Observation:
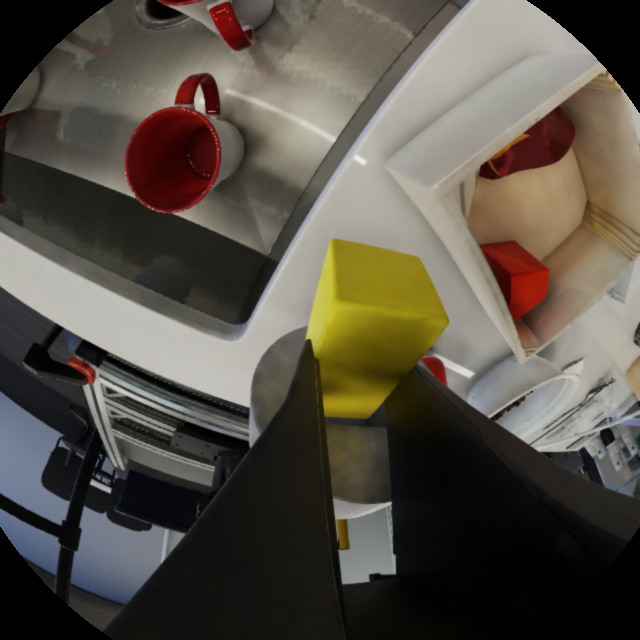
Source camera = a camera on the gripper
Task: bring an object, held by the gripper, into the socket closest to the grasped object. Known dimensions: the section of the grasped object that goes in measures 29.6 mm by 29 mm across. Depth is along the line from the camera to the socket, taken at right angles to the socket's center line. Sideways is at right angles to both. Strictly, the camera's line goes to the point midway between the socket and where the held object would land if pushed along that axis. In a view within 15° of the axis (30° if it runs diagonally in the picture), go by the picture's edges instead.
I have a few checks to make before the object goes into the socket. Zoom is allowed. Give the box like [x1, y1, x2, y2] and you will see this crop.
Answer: [170, 170, 460, 460]
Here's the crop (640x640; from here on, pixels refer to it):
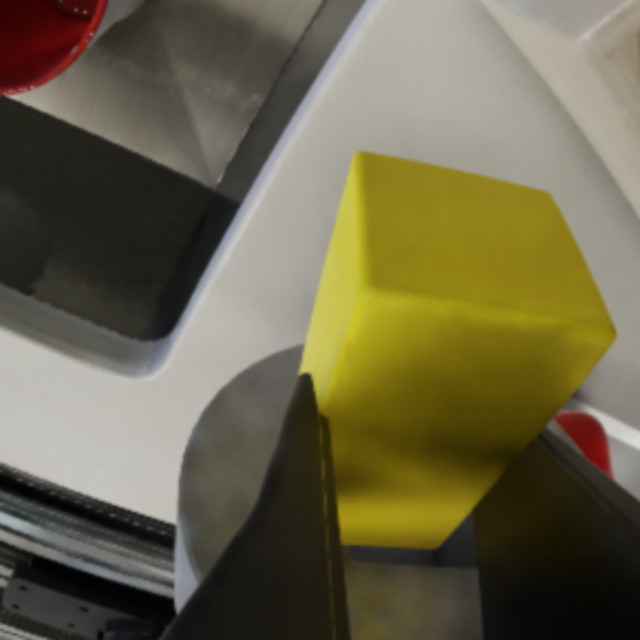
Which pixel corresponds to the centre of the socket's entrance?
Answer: x=425, y=496
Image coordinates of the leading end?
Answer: x=361, y=477
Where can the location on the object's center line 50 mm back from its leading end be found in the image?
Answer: x=450, y=290
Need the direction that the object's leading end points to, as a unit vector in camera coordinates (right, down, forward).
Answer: [-0.19, 0.66, 0.72]
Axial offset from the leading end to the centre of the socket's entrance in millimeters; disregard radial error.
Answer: 4.6 mm
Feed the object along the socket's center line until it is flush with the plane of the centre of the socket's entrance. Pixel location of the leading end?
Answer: x=355, y=490
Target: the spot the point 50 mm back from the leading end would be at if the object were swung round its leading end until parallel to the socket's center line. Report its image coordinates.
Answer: x=458, y=260
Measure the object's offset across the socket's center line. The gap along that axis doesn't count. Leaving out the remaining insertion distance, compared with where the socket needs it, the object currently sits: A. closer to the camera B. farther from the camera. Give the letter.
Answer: A
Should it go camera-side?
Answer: No.
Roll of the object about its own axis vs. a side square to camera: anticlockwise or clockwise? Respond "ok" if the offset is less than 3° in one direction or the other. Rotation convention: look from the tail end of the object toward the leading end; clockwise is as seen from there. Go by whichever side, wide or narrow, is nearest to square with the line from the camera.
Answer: Anticlockwise
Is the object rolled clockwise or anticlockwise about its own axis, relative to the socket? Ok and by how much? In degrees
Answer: Anticlockwise, 0.3°
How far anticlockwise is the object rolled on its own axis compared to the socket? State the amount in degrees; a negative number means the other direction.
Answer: +0.3
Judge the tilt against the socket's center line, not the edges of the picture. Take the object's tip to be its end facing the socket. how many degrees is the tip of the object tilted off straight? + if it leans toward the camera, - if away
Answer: -8.3°
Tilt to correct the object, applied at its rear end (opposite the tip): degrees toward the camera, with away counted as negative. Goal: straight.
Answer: -8.3°
